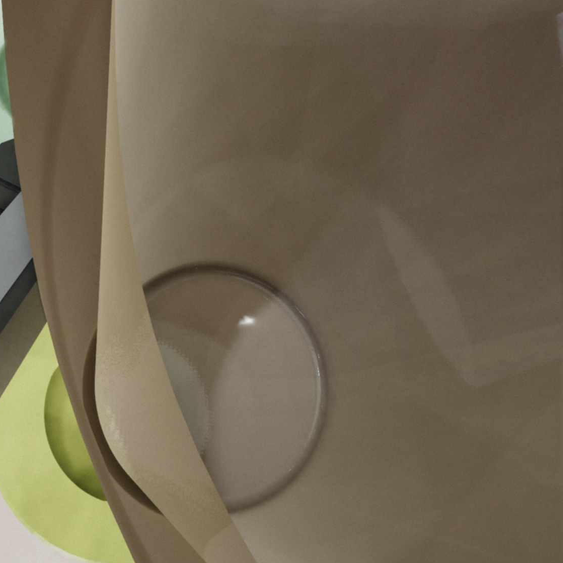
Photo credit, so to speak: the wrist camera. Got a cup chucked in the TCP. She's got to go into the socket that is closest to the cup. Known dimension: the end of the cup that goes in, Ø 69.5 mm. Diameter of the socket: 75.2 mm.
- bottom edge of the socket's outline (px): x=133, y=505

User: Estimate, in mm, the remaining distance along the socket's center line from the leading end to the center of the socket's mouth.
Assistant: Unclear when looking along the axis: about 82 to 106 mm. A look from the side would settle it.

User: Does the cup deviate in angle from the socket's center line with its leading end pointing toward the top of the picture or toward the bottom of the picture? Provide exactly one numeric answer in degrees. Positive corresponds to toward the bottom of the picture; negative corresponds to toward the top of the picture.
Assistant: -1.7
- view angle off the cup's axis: 17.6°
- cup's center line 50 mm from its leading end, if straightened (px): x=313, y=338

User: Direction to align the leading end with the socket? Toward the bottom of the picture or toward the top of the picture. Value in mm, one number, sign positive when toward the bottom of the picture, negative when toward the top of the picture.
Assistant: -5

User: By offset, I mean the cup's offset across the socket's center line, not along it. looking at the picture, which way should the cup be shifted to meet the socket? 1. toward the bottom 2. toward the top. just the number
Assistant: 2
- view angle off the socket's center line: 13.7°
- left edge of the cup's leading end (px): x=83, y=373
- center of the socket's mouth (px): x=141, y=404

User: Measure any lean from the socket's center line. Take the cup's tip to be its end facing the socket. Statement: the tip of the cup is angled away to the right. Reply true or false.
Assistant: true

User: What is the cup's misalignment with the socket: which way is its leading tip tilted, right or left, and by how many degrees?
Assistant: Right, 3.6 degrees
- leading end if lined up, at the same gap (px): x=223, y=363
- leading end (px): x=215, y=381
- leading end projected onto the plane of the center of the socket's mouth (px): x=135, y=416
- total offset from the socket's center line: 5 mm
